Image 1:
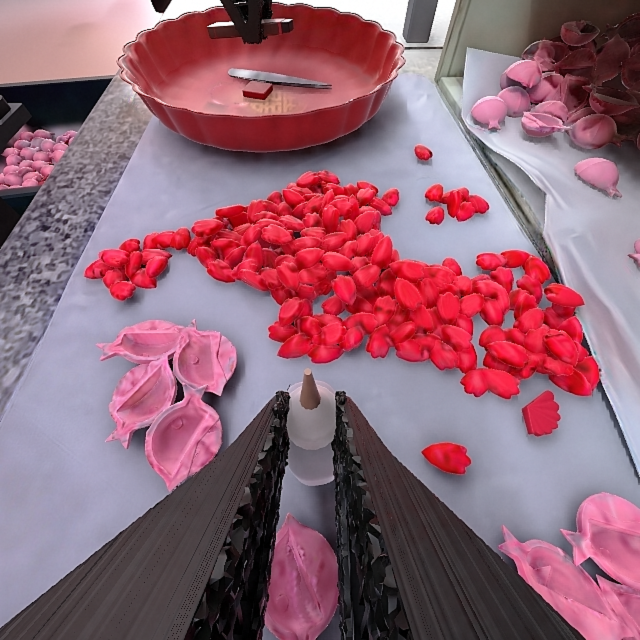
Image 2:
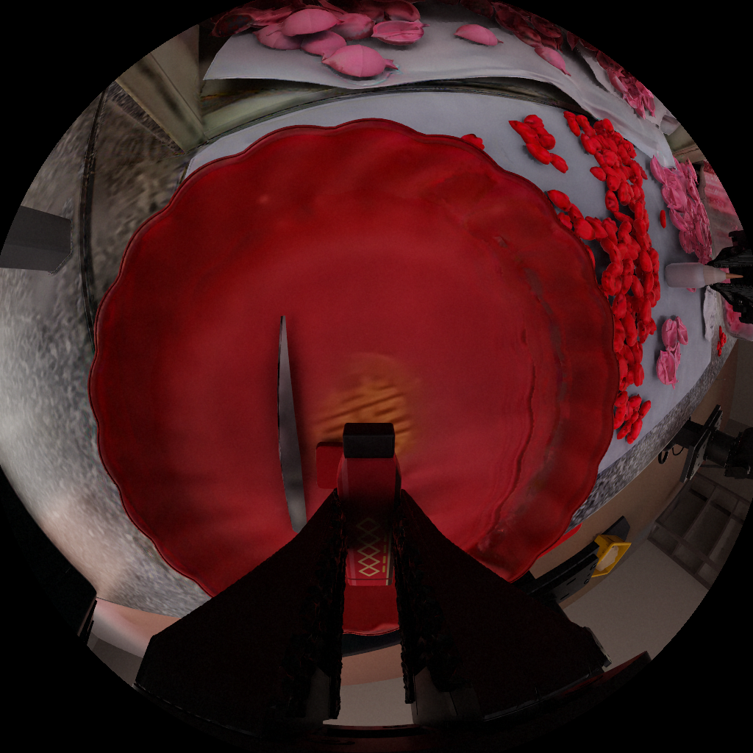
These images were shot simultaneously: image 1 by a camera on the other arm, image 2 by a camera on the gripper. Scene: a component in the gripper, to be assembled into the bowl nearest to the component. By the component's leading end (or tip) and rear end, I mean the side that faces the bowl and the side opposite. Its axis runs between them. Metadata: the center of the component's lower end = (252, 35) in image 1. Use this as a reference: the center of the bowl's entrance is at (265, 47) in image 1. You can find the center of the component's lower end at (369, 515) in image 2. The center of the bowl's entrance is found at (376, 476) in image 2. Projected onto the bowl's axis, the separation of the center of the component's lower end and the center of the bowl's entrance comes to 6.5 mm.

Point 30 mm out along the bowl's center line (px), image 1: (259, 0)
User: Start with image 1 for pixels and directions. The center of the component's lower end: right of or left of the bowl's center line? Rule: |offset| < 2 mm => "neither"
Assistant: Left
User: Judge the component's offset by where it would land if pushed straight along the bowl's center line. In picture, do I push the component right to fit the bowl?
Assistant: Yes
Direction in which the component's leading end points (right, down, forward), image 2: [-0.02, -0.30, 0.95]
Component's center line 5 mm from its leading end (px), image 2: (369, 526)
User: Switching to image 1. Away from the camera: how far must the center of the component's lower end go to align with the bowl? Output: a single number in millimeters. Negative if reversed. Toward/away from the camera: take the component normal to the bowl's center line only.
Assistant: -7.8
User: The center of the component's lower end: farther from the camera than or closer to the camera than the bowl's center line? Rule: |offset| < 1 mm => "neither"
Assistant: Farther
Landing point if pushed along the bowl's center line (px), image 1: (253, 44)
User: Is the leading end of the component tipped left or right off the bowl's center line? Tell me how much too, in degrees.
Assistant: Right, 4°
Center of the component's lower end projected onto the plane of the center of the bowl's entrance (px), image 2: (367, 504)
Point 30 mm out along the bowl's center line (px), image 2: (390, 535)
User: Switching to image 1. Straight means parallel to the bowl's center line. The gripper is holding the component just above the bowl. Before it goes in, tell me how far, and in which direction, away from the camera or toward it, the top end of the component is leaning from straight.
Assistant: 8 degrees, away from the camera
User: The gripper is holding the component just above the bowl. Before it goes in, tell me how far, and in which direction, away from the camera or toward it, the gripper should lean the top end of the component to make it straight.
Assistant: 8 degrees, toward the camera
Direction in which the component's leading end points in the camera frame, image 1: [0.08, 0.61, 0.78]
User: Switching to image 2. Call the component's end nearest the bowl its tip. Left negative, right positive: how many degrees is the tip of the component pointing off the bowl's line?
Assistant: 6°
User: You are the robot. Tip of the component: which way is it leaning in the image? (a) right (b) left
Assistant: a
